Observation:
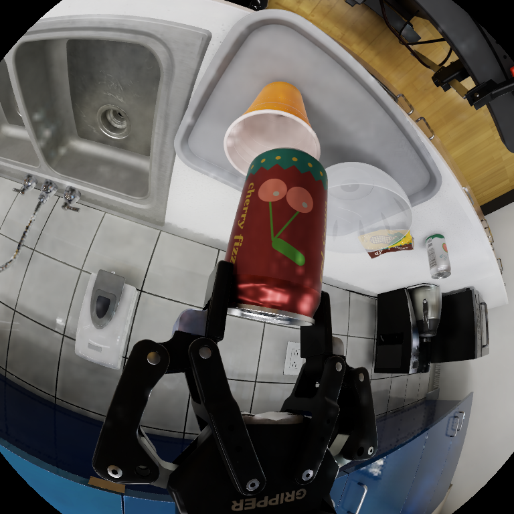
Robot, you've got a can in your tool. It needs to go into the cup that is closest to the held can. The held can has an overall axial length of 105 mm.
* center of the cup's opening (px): (271, 152)
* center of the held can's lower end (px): (288, 170)
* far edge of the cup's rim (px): (268, 181)
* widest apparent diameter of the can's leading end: 64 px
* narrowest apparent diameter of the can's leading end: 43 px
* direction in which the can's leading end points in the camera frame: [0.18, -0.92, 0.34]
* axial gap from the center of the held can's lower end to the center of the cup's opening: 45 mm
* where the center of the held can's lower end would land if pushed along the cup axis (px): (292, 135)
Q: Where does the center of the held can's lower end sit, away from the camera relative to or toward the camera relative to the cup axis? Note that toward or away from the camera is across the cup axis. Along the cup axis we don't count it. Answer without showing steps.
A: toward
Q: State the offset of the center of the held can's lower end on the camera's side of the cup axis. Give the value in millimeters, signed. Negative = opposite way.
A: +23
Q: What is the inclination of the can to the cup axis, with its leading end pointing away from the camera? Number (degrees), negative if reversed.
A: -3
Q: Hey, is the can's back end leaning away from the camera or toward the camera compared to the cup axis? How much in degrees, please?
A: away, 3°
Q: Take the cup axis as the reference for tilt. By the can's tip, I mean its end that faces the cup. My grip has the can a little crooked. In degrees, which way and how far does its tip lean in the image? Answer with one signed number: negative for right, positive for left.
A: -2°
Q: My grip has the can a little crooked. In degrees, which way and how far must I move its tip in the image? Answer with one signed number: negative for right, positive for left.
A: 2°
